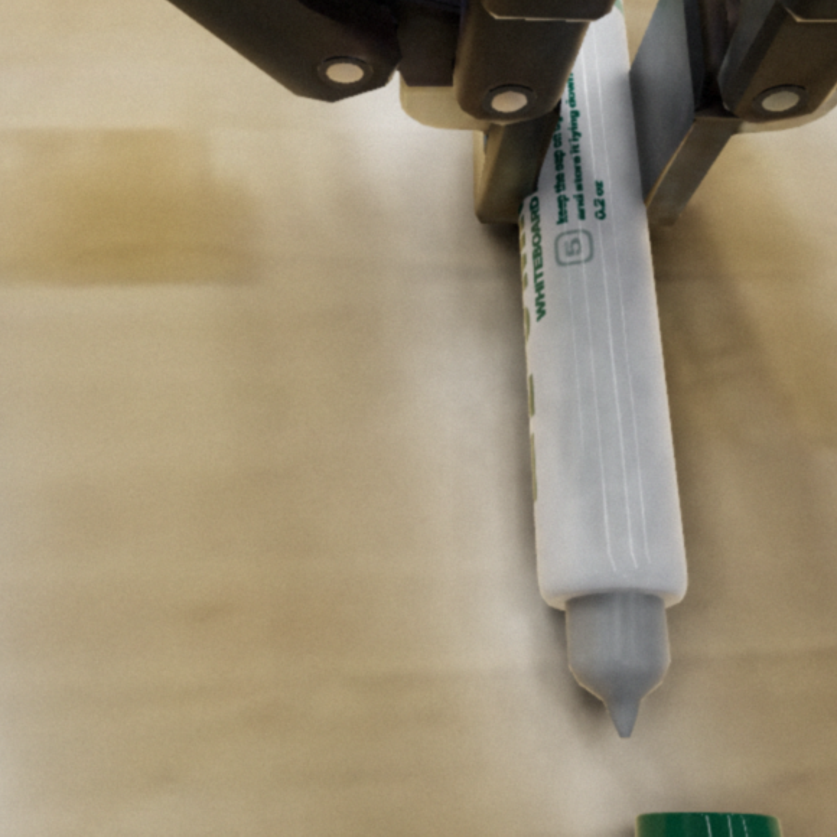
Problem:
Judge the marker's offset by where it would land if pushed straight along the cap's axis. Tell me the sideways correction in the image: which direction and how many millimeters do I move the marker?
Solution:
Right, 7.9 mm

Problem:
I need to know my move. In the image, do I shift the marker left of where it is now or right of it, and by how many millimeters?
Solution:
Right of it, 7.9 mm

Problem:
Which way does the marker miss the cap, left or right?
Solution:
left
